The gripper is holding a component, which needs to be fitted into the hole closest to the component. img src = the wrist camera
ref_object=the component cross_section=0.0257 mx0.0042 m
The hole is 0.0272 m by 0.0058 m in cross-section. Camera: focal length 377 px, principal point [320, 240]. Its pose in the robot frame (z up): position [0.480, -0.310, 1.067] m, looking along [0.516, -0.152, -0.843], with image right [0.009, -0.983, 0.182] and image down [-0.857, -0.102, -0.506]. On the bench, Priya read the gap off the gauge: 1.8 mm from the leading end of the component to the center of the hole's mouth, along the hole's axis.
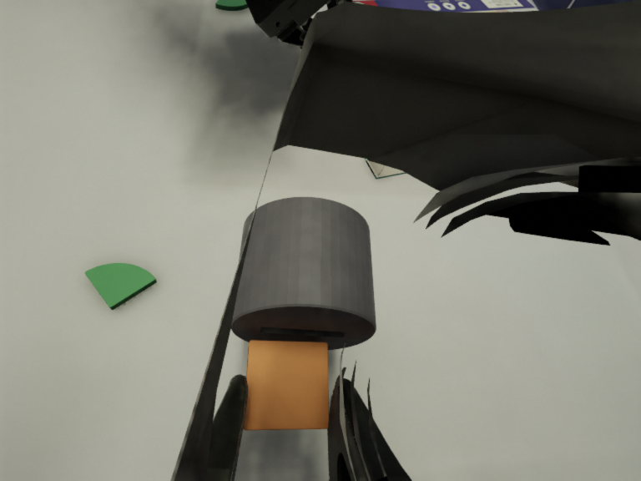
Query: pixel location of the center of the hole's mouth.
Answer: [303, 332]
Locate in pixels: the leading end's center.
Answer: [288, 342]
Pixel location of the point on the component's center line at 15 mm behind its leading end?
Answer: [287, 391]
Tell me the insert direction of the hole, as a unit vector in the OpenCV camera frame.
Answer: [0.01, -0.86, 0.52]
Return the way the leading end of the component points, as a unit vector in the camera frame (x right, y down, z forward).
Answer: [-0.01, -0.91, 0.42]
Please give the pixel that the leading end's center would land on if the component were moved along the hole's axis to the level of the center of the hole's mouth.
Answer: [288, 336]
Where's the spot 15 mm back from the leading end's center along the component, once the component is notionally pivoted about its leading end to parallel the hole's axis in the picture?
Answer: [285, 390]
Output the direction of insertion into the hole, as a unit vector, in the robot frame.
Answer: [1.00, 0.00, 0.00]
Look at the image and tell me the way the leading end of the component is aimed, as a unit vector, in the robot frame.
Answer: [0.99, 0.04, 0.10]
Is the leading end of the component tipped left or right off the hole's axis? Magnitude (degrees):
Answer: 1 deg left
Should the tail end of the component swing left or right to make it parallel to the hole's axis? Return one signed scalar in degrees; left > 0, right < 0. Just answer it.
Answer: 1
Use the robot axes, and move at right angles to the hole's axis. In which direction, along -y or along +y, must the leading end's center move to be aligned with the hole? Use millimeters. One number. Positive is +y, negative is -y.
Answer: -4.1
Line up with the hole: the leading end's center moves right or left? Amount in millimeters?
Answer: 4.7 mm right
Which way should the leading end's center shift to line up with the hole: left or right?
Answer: Right
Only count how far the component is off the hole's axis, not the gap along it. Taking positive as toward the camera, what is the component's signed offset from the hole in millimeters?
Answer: -5.2 mm
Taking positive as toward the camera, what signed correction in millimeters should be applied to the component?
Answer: +5.2 mm
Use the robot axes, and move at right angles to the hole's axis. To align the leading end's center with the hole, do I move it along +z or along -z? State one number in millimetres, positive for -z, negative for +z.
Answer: -5.7
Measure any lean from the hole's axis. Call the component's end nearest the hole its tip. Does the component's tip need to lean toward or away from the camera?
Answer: It needs to lean away from the camera.
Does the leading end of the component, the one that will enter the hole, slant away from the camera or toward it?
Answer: toward
